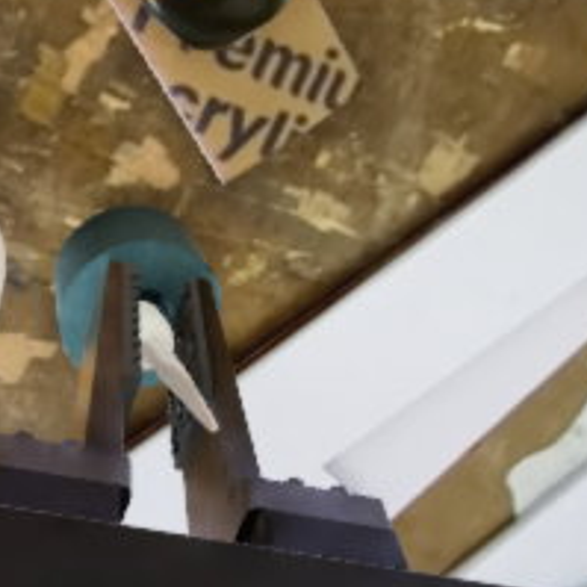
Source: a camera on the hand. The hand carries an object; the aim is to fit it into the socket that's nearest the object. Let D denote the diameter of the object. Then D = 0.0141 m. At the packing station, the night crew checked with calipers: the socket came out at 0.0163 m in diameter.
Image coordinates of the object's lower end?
[137, 328]
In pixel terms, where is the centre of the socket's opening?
[142, 317]
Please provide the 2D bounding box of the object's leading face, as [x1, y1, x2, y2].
[110, 300, 164, 356]
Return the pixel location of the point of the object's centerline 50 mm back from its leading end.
[177, 380]
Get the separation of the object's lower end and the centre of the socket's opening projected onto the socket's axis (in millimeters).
5 mm
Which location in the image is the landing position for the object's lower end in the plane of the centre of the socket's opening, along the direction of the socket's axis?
[134, 317]
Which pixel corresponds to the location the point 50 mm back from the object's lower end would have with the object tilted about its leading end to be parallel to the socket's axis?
[178, 466]
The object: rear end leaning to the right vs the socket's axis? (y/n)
yes
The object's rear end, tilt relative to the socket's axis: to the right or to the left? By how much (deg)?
right, 5°
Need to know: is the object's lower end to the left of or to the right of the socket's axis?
left
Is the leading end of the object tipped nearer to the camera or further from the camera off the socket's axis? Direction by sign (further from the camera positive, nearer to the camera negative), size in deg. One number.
20
